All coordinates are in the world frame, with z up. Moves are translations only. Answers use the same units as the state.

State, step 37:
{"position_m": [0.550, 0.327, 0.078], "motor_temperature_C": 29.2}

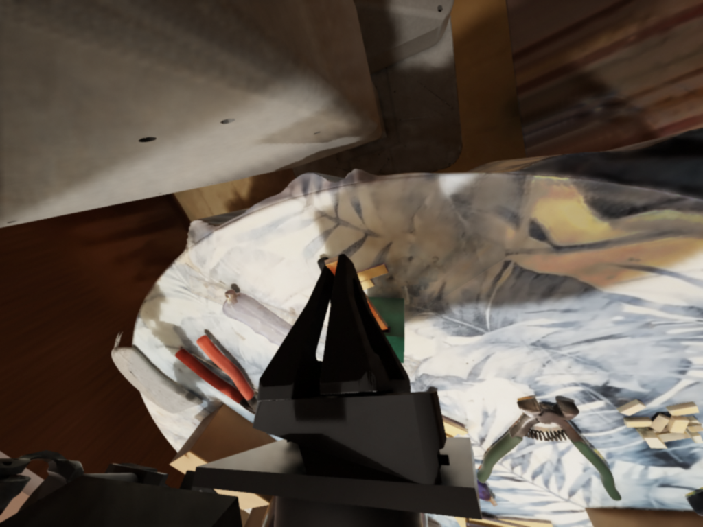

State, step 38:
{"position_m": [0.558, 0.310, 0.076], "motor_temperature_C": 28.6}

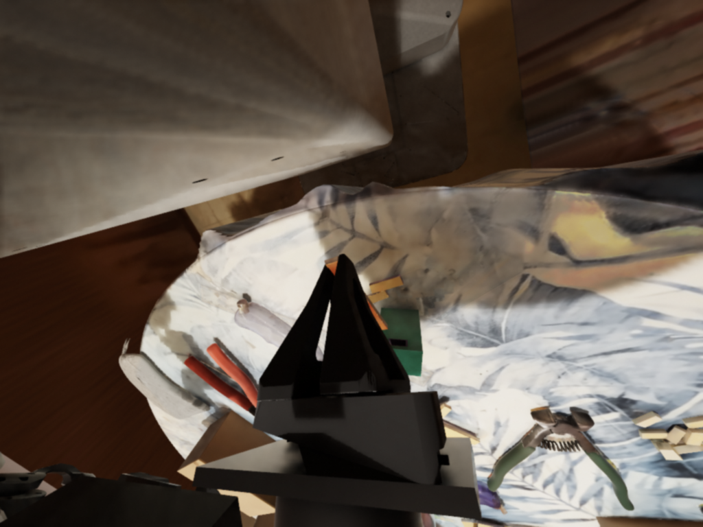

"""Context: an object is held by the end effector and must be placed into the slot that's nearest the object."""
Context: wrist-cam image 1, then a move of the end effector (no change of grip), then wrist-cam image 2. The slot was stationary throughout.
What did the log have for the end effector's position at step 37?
[0.550, 0.327, 0.078]
